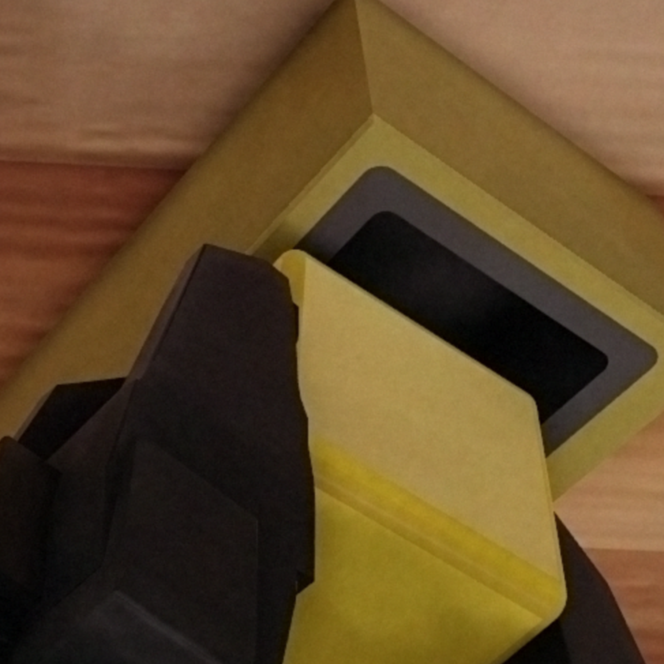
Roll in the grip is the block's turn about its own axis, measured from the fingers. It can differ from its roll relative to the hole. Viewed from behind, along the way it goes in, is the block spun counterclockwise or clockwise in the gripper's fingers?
counterclockwise

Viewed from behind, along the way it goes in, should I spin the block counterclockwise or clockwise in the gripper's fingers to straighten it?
clockwise

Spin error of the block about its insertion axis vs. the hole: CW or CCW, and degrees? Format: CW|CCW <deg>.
CCW 3

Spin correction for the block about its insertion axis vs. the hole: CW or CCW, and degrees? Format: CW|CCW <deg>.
CW 3

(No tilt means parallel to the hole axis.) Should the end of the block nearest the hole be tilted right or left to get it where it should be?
left

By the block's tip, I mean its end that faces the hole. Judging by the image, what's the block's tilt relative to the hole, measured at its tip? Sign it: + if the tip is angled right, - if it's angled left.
4°

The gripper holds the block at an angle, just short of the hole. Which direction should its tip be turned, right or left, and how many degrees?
Left, 4 degrees

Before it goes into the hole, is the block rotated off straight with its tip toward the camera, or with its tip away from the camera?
It's rotated with its tip away from the camera.

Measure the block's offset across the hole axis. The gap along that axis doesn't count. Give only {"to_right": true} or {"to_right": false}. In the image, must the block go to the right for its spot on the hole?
{"to_right": true}

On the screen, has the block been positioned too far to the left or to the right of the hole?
It has been positioned too far to the left.

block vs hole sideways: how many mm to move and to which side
7.5 mm, right
